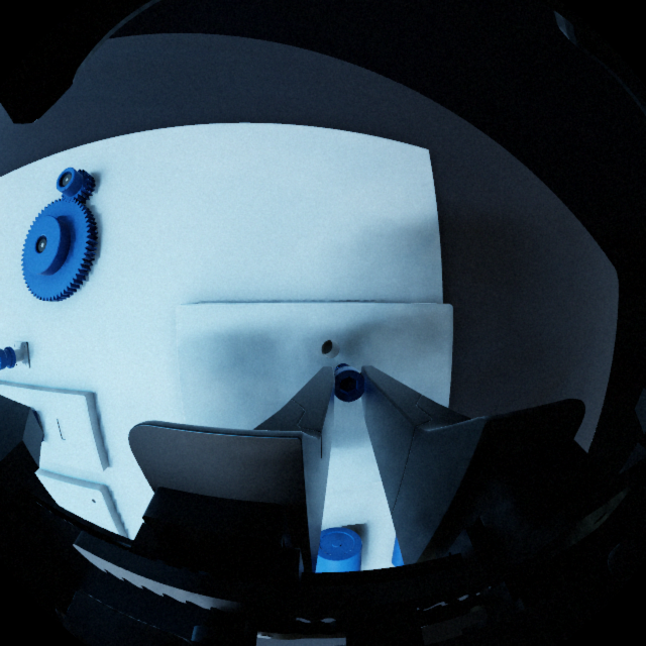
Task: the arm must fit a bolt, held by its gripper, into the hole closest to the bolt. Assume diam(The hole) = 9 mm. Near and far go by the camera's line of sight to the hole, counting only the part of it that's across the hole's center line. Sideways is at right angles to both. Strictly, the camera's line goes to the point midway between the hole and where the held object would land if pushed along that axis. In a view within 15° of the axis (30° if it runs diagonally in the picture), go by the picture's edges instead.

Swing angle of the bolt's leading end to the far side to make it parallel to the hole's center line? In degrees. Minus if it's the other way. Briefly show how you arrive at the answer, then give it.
Leading end at (343, 371)
20 mm back along its center line: (347, 381)
If it were straight, that would be at (357, 381)
The difference has a component of 8.6 px to the near side
At about 2.32 px/mm, that's 8.6 / 2.32 = 3.7 mm
Its back end leans asin(3.7 / 20) = 11° that way, so its leading end points to the far side
Answer: -11

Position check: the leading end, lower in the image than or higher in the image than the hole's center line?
Lower

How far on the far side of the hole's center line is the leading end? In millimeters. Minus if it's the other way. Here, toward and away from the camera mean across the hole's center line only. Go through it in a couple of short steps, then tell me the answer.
Leading end at (343, 371), hole at (330, 349)
Gap along the axis ≈ 9.2 mm
Pushed straight in, it lands at (337, 367)
Its miss has a component of 15.6 px to the far side
Scale that way ≈ 1.94 px/mm
Offset = 15.6 / 1.94 = 8.0 mm
Answer: 8.0

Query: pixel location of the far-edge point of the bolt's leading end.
(350, 375)

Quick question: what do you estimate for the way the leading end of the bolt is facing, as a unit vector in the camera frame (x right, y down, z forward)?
[-0.01, -0.02, 1.00]

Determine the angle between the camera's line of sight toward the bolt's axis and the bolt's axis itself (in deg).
12 deg

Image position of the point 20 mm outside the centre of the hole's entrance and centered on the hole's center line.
(342, 355)
